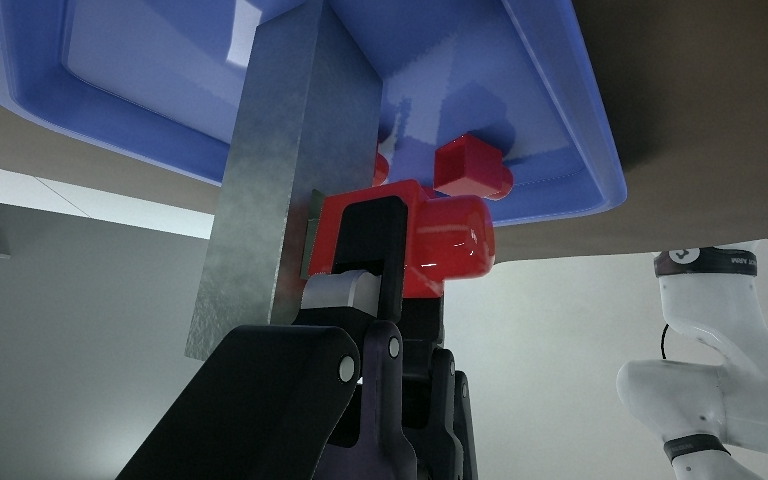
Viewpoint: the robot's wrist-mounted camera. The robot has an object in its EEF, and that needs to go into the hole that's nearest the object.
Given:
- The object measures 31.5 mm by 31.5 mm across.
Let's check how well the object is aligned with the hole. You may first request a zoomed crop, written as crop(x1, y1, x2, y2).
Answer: crop(170, 40, 520, 390)
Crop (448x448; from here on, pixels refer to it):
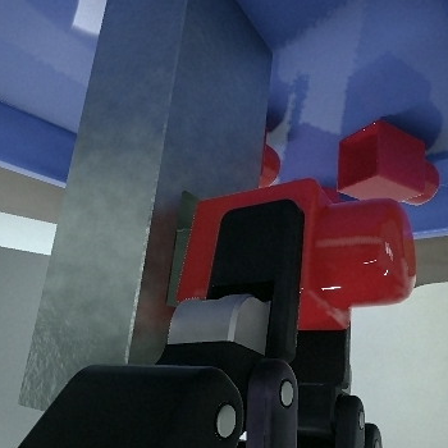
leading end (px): (219, 268)
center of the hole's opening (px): (209, 258)
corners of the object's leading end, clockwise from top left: (197, 199), (252, 245), (239, 332), (174, 301)
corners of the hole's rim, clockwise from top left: (182, 188), (243, 224), (233, 318), (164, 305)
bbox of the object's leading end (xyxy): [174, 199, 252, 332]
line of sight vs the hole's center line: 53°
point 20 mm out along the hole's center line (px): (265, 257)
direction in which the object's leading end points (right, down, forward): [-0.87, 0.10, 0.48]
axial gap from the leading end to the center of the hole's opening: 3.5 mm
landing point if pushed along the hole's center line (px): (210, 269)

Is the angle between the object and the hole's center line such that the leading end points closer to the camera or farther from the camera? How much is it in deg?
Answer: farther, 1°

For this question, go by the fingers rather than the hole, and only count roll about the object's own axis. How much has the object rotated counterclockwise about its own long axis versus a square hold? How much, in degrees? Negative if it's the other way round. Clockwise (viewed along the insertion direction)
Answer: 0

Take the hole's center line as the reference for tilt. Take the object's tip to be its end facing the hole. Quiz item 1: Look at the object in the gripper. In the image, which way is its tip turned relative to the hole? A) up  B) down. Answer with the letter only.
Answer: B

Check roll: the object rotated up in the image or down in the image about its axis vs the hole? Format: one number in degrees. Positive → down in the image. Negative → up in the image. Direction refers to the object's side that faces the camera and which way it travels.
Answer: -10
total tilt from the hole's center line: 4°
